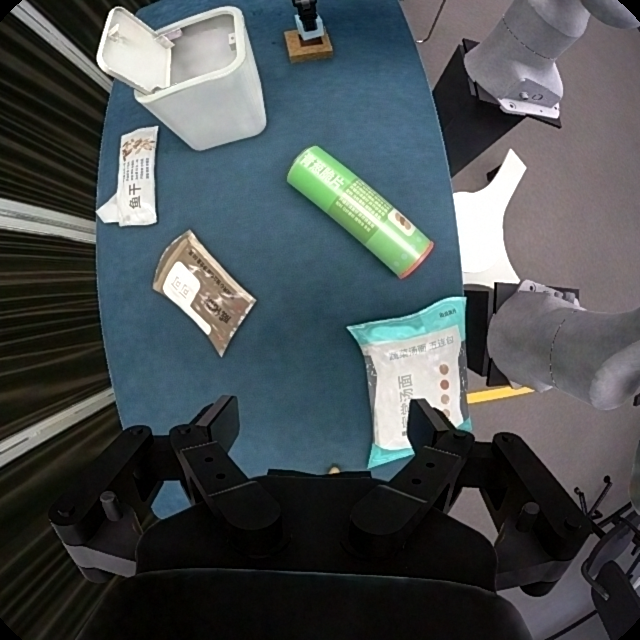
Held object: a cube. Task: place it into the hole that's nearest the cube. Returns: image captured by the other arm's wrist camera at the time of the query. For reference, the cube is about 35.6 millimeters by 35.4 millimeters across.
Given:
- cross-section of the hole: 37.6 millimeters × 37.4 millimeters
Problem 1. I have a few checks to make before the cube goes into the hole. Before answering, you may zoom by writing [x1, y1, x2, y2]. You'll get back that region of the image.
[270, 0, 370, 100]
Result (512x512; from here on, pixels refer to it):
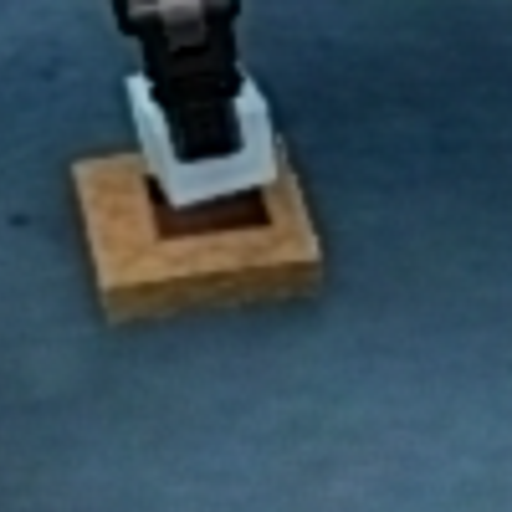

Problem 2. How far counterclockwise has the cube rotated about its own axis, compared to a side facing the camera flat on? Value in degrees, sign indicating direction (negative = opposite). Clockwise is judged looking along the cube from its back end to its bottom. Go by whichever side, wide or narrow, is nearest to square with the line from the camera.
11

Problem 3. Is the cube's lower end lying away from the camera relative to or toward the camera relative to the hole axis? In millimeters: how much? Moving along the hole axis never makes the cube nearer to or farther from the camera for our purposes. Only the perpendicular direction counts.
Can't tell exactly from this view: probably between 12.0 mm toward and 1.0 mm away. A closer look or another angle would help.

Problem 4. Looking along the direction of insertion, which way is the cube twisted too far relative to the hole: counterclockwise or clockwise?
counterclockwise

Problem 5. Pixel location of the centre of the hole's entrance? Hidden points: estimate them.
(206, 199)

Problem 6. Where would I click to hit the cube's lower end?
(209, 164)

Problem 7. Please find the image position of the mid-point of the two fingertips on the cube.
(196, 103)

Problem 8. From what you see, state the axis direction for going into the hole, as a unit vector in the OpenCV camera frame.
[0.02, -0.11, 0.99]

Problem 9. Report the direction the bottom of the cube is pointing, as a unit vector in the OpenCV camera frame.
[0.10, -0.12, 0.99]

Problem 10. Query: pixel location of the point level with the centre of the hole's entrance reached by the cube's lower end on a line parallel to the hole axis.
(211, 202)
